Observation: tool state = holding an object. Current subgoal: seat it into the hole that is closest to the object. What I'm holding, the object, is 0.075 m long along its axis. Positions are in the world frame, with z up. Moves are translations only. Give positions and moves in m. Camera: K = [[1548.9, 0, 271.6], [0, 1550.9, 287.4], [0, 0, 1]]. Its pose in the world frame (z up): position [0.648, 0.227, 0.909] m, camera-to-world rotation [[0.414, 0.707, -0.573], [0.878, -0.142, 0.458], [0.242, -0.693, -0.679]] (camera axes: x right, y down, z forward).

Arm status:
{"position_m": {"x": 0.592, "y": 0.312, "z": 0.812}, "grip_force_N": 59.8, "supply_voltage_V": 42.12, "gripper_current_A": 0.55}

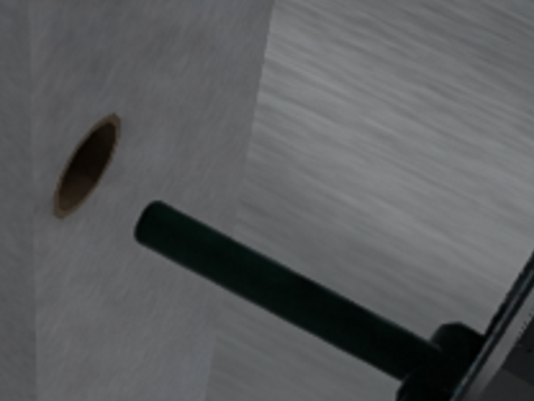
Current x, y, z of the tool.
{"x": 0.592, "y": 0.312, "z": 0.812}
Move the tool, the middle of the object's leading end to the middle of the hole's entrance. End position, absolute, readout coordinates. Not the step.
{"x": 0.588, "y": 0.307, "z": 0.816}
